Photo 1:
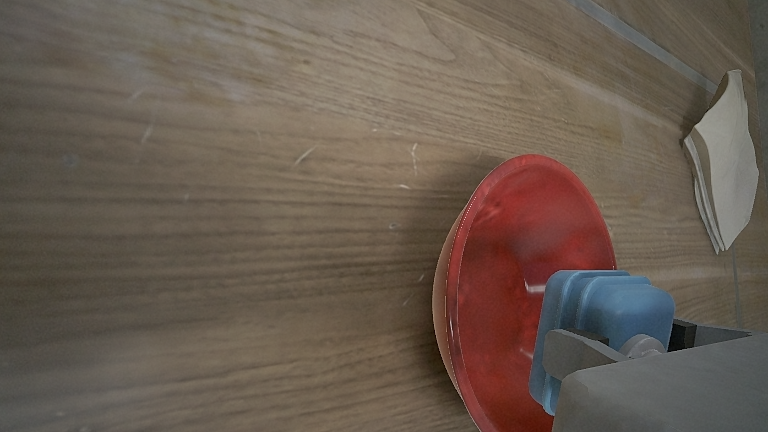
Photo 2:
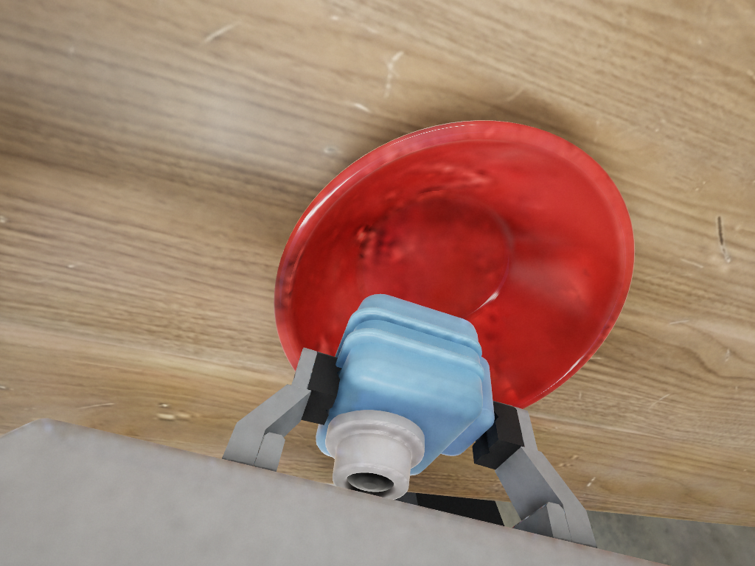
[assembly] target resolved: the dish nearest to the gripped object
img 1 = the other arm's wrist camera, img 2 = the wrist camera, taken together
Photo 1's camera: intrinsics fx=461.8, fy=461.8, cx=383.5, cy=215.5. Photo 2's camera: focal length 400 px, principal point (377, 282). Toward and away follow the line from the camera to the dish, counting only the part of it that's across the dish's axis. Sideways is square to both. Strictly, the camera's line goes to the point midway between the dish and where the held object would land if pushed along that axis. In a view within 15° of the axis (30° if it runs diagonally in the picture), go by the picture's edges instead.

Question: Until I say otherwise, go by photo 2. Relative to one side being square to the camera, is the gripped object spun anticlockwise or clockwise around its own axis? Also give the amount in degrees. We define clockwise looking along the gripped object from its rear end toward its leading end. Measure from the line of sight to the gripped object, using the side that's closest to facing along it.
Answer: Clockwise, 17 degrees
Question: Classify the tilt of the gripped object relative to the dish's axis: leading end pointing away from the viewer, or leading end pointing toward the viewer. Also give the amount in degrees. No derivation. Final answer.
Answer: Toward, 7 degrees
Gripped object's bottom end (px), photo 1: (565, 330)
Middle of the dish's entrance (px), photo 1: (553, 301)
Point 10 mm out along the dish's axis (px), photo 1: (570, 302)
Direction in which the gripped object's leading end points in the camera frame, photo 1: [-0.50, -0.17, 0.85]
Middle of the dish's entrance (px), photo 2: (458, 312)
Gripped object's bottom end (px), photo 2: (398, 350)
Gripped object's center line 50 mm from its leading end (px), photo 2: (386, 478)
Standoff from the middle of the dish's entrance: 24 mm
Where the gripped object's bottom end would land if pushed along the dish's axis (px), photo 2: (389, 316)
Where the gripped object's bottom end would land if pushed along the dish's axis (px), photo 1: (521, 326)
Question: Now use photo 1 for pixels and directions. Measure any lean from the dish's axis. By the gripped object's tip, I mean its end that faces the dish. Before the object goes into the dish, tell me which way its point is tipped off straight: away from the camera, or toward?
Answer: Away
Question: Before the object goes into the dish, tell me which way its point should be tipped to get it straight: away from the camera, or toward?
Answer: Toward
